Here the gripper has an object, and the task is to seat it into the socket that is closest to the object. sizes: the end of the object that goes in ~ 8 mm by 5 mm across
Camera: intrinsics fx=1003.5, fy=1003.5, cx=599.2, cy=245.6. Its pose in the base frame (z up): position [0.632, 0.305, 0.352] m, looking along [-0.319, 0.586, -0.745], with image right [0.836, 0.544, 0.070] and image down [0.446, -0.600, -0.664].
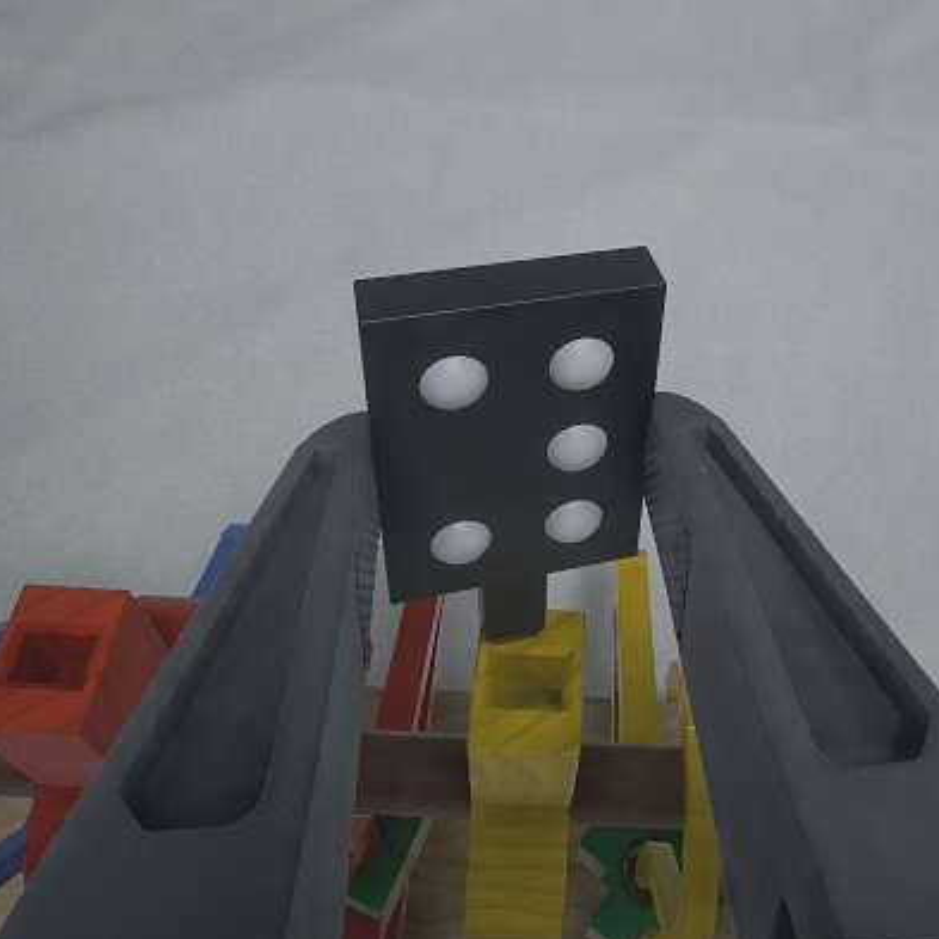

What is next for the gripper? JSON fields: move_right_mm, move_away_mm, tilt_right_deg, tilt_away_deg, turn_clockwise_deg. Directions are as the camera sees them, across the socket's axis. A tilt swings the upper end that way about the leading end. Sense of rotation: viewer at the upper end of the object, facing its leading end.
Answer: {"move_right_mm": 2.4, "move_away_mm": -4.8, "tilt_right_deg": 1, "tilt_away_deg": -14, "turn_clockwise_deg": 16}

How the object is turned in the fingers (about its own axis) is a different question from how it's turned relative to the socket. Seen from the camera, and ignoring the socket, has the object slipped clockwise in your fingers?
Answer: No

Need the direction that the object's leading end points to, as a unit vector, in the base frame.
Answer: [0.14, -0.19, -0.97]

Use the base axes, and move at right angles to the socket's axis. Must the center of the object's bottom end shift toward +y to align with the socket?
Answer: no

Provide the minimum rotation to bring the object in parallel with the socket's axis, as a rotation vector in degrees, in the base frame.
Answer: [11, 8, 0]

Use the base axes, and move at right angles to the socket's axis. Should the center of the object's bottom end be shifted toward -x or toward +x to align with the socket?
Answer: +x

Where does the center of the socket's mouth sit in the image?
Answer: (529, 676)

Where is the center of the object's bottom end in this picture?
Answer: (512, 632)

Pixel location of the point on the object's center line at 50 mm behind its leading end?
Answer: (512, 336)

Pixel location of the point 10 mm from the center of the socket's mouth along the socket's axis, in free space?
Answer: (530, 648)

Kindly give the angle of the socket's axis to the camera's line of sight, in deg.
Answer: 18.4°

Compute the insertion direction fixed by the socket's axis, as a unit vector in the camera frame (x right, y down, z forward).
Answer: [-0.07, 0.66, 0.74]

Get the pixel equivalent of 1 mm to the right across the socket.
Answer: 7.8

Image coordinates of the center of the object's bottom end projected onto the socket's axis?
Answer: (529, 670)

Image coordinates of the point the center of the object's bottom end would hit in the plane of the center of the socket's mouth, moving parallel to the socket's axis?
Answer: (511, 639)
